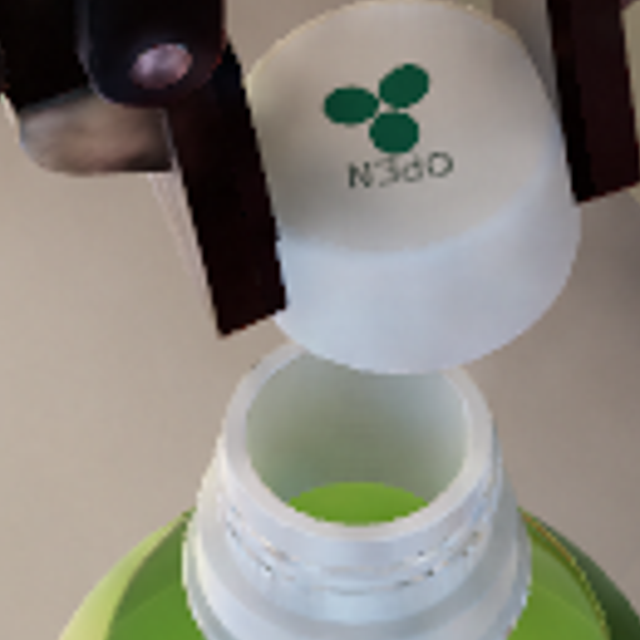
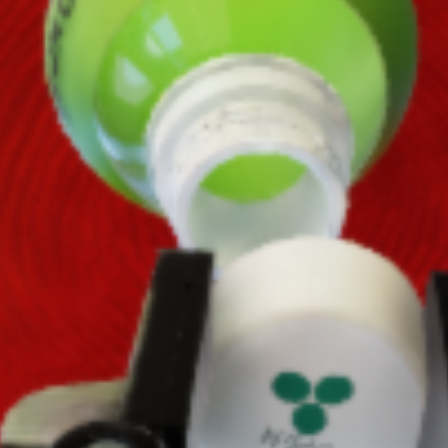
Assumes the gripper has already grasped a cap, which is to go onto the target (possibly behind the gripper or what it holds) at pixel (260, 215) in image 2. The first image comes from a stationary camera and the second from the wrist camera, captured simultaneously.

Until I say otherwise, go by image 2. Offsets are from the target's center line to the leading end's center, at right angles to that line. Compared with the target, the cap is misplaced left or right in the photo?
Right
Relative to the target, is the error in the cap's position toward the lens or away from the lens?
Away from the lens
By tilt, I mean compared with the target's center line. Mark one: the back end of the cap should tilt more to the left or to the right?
right
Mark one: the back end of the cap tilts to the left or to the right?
left
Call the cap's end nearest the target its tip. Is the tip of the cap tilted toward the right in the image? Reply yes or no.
yes
